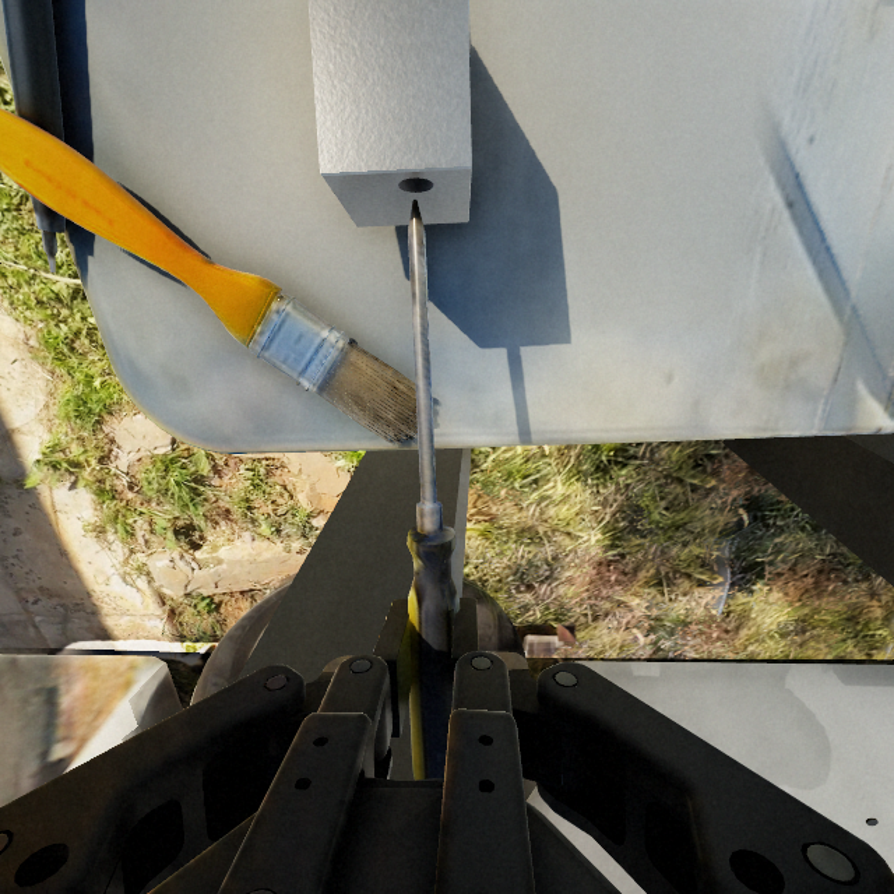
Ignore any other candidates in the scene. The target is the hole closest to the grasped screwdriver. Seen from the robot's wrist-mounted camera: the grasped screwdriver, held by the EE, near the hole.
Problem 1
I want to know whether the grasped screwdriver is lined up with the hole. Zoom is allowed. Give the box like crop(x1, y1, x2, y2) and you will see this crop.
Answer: crop(350, 140, 510, 300)
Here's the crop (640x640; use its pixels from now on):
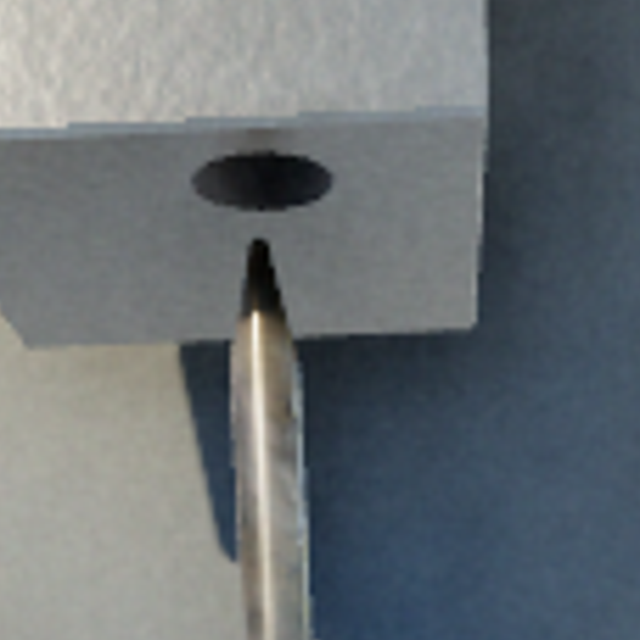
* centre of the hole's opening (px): (263, 182)
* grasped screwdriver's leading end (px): (259, 241)
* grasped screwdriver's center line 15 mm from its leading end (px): (268, 474)
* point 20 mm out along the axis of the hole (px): (276, 507)
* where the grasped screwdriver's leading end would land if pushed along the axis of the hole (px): (258, 216)

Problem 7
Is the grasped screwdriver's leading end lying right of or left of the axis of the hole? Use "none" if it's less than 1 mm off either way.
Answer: none

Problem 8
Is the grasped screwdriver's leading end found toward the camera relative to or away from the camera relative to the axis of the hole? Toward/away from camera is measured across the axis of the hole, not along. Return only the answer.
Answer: away

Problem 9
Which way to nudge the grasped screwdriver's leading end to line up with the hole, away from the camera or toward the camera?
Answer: toward
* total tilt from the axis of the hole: 1°
